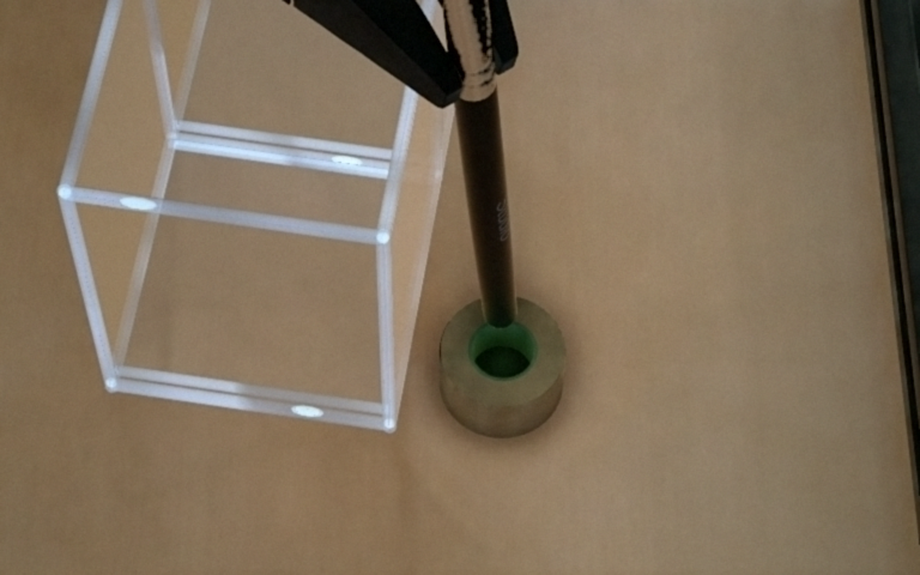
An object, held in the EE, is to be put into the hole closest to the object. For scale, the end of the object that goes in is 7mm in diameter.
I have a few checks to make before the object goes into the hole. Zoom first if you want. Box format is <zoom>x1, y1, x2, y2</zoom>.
<zoom>410, 200, 610, 400</zoom>
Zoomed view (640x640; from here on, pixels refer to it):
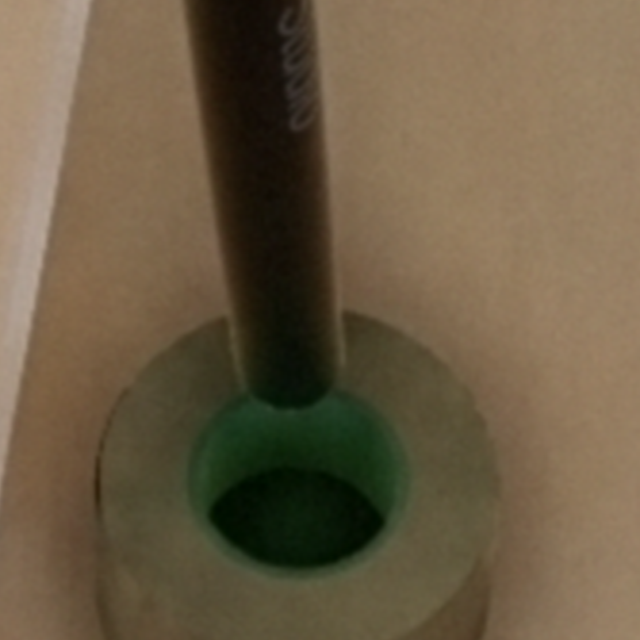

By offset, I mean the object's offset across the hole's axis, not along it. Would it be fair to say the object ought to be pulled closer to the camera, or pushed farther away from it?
pulled

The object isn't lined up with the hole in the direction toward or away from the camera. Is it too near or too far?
Too far

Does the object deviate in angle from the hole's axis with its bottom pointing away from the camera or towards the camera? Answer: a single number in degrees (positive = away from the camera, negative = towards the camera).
-1

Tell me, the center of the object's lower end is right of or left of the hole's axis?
Left

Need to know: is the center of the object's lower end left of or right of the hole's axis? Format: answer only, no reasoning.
Left

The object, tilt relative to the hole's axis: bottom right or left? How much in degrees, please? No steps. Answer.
Right, 5°

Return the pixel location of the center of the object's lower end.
(291, 375)

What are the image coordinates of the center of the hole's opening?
(298, 479)

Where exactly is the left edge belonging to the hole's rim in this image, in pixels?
(198, 474)

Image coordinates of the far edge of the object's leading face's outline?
(293, 328)

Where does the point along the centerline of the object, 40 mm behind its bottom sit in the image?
(251, 42)

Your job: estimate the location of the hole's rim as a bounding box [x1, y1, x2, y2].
[198, 391, 397, 569]

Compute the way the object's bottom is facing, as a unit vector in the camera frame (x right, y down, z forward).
[0.07, 0.49, 0.87]

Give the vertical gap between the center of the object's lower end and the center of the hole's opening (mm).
1.7 mm

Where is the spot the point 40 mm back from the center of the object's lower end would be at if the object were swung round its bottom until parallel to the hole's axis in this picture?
(307, 56)

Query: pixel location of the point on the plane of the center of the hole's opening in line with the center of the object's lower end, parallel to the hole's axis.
(290, 387)
